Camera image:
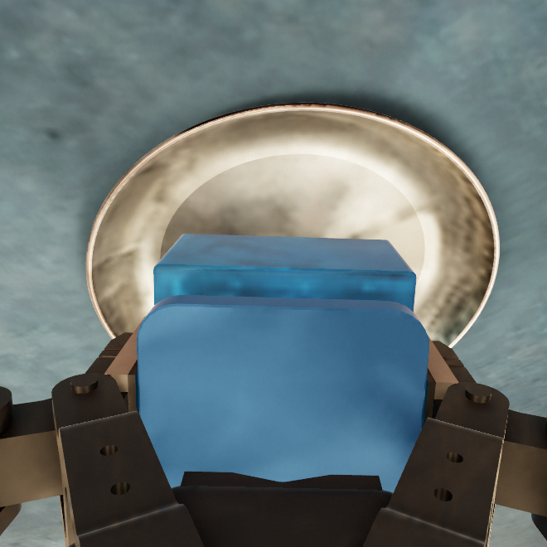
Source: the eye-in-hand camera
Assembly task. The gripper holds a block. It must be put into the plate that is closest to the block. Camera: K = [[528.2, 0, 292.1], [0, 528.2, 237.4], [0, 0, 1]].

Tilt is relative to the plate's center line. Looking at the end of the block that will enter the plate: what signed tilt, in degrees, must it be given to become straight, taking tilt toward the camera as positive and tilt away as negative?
26°
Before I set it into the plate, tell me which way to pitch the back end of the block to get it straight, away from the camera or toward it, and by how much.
Away from the camera by 26°
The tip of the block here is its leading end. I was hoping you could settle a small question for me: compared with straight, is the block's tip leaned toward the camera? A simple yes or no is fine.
No
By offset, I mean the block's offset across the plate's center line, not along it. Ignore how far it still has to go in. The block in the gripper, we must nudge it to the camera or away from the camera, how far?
Away from the camera, 1.0 mm.
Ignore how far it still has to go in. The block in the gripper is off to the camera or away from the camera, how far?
To the camera, 1.0 mm.
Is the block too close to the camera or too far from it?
Too close
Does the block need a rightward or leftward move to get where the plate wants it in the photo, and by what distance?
Rightward, 5.4 mm
